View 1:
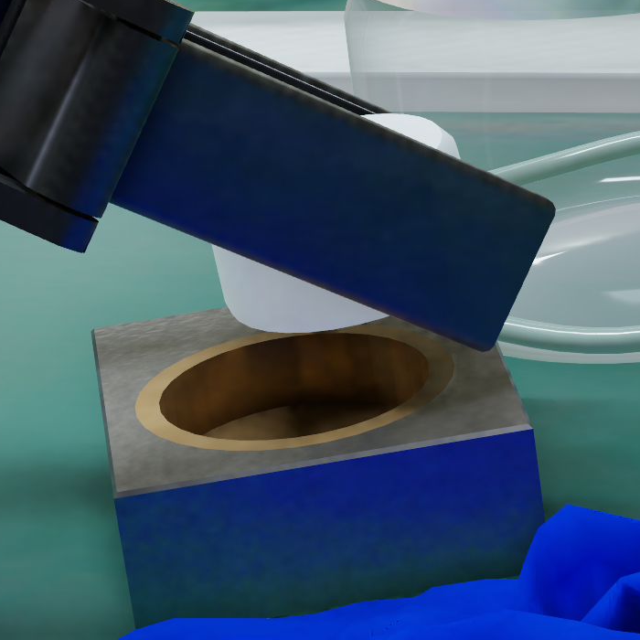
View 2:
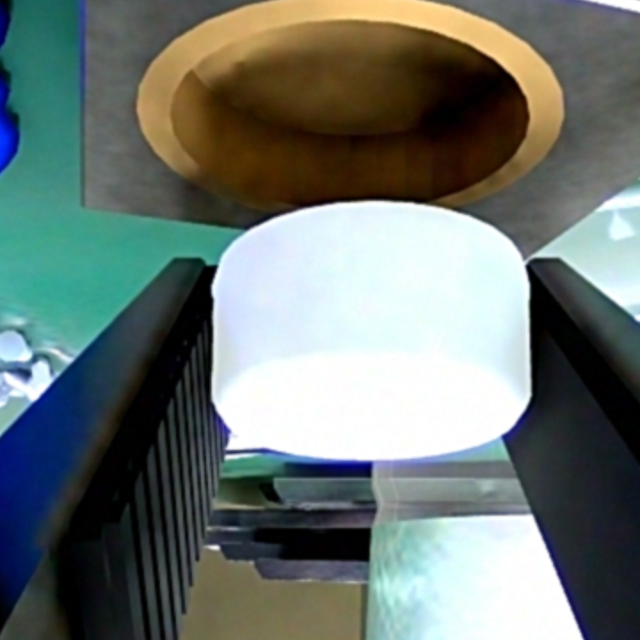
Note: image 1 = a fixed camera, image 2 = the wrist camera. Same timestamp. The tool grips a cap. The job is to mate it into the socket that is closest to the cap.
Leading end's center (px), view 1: (355, 276)
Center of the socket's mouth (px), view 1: (294, 385)
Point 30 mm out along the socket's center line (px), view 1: (263, 176)
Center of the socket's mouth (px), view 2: (348, 134)
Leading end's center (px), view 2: (368, 282)
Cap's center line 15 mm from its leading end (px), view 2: (369, 405)
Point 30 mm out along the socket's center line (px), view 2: (341, 416)
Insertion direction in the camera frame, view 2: [0.03, -0.99, 0.15]
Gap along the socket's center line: 11.8 mm
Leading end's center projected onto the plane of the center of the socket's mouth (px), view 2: (370, 187)
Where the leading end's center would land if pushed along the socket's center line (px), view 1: (367, 356)
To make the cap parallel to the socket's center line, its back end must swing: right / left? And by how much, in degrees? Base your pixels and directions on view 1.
Right, 6 deg
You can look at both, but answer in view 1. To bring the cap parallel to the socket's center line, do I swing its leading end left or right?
Left
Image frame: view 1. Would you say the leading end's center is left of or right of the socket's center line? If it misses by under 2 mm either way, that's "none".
Right
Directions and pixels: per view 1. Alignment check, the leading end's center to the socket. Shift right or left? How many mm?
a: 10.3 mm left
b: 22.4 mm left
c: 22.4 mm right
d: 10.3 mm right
a
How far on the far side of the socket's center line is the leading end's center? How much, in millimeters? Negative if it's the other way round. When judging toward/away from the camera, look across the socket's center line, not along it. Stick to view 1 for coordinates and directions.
+6.5
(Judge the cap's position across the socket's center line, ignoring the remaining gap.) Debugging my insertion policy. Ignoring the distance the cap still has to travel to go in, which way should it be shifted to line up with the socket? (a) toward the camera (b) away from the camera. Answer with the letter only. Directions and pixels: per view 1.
a
